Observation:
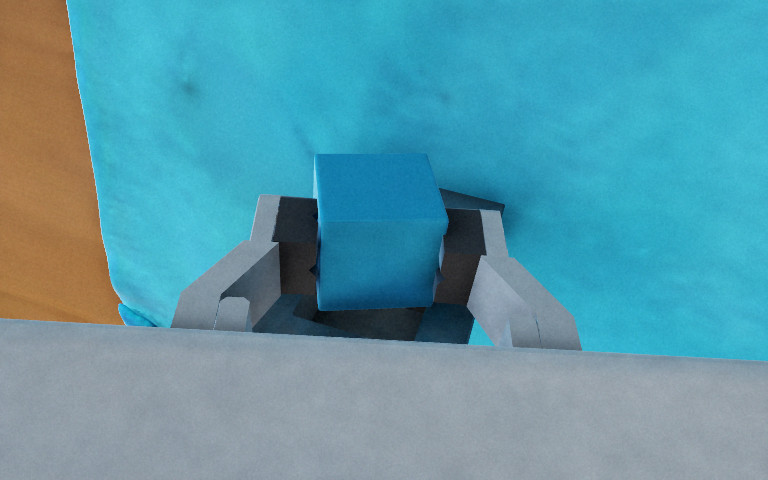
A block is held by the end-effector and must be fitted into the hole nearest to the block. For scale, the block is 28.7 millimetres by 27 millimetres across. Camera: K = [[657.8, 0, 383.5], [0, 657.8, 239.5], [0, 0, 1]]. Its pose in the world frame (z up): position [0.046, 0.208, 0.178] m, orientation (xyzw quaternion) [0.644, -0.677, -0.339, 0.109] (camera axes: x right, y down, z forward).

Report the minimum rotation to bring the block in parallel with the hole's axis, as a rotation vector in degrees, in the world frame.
[0, 1, 0]
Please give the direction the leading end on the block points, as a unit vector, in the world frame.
[-0.97, 0.24, -0.01]
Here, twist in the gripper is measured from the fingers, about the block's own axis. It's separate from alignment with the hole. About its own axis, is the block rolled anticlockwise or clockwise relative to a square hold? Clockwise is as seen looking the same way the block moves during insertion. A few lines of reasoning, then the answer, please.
Across its leading end, its midline runs from (315, 274) to (423, 270)
Square in the fingers, that would run from (315, 268) to (424, 275)
So it's rolled about 8° anticlockwise
Answer: Anticlockwise
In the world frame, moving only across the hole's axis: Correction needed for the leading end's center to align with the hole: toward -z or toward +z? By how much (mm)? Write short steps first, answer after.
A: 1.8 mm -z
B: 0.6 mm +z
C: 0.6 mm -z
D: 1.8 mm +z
Move to the right ≈ 0.2 mm, along [-0.24, -0.94, -0.23]
Move away from the viewer ≈ -1.9 mm, along [0.06, 0.22, -0.97]
z: 0.2 × -0.23 + -1.9 × -0.97 = 1.8 mm
Answer: D
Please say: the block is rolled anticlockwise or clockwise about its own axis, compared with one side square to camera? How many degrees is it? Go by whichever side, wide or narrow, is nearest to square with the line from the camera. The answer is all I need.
Anticlockwise, 11°
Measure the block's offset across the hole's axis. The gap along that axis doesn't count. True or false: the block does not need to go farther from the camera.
True
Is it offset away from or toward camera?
Away
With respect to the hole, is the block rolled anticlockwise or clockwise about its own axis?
Anticlockwise
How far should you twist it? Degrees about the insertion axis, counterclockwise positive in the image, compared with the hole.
-25
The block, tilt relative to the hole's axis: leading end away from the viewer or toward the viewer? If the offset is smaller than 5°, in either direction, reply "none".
none
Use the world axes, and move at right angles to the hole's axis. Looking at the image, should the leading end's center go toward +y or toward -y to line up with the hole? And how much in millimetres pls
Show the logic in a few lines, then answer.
Move to the right ≈ 0.2 mm, along [-0.24, -0.94, -0.23]
Move away from the viewer ≈ -1.9 mm, along [0.06, 0.22, -0.97]
y: 0.2 × -0.94 + -1.9 × 0.22 = -0.6 mm
Answer: -y, 0.6 mm
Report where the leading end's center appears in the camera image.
(369, 272)
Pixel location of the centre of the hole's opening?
(368, 293)
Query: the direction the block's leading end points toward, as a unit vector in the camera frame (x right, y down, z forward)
[-0.09, 0.75, 0.66]
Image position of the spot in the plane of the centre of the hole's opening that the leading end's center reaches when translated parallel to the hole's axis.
(368, 287)
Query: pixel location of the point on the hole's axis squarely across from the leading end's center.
(370, 277)
